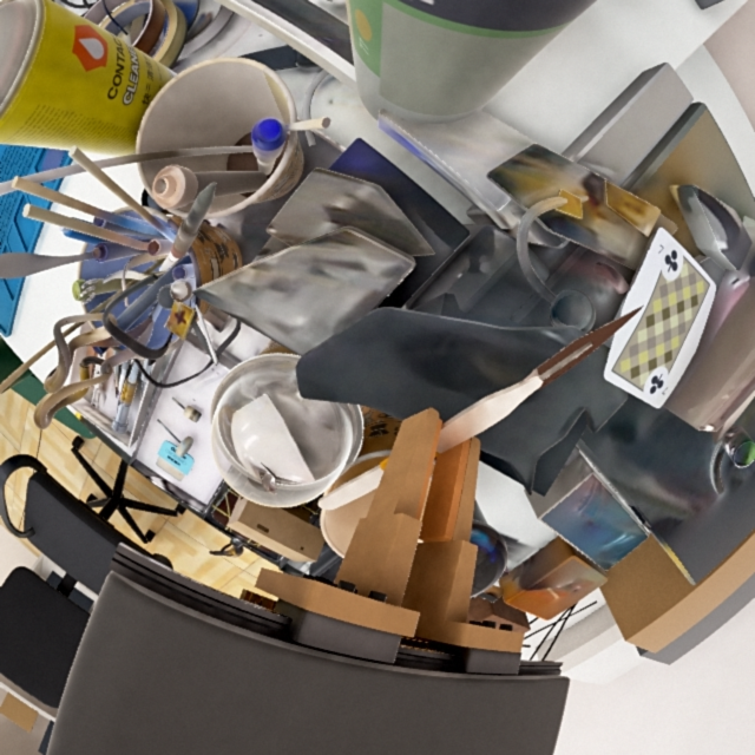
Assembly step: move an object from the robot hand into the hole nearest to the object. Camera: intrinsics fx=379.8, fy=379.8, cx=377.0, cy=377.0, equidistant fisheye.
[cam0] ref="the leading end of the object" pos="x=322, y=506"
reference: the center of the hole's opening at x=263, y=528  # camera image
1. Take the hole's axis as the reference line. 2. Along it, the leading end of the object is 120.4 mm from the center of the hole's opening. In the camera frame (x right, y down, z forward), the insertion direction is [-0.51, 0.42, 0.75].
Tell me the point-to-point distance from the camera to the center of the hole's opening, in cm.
29.6 cm

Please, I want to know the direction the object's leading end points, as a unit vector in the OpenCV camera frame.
[-0.59, 0.51, 0.62]

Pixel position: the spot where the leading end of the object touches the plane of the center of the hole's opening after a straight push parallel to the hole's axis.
x=261, y=526

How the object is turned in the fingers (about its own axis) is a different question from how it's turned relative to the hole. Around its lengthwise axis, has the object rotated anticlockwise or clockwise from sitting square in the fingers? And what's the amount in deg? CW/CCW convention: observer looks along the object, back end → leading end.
clockwise, 2°

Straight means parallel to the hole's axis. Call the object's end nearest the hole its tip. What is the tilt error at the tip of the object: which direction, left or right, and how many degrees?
Left, 6°

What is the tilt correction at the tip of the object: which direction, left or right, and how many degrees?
Right, 6°

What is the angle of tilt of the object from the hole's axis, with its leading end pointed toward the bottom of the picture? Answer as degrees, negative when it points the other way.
8

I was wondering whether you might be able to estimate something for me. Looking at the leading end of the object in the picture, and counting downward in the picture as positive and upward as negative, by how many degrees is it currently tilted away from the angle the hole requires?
+8°

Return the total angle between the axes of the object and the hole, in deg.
10°

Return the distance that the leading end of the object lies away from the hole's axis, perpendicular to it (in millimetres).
2 mm
